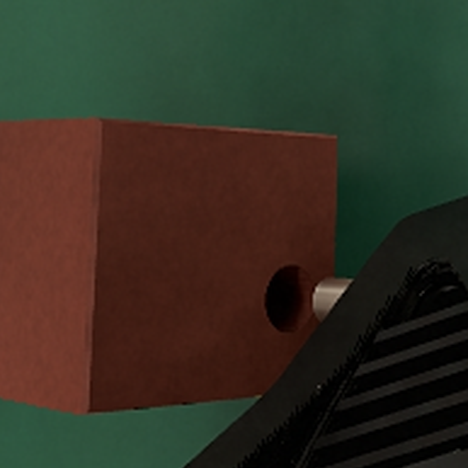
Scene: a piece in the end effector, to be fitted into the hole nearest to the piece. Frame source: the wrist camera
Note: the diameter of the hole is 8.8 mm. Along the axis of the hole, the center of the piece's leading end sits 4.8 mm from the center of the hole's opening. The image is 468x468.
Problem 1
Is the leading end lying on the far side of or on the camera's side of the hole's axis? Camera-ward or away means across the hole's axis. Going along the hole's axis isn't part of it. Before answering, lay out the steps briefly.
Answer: Leading end at (325, 300), hole at (290, 298)
Gap along the axis ≈ 4.8 mm
Pushed straight in, it lands at (300, 298)
Its miss has a component of 9.6 px away from the camera
Scale that way ≈ 5.54 px/mm
Offset = 9.6 / 5.54 = 1.7 mm
Final answer: Far side
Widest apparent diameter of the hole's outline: 69 px
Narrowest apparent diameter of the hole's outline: 49 px
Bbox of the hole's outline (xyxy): [265, 264, 314, 333]
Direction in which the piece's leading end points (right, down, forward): [-0.73, 0.07, 0.68]
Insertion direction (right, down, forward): [-0.72, 0.06, 0.69]
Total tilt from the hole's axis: 1°
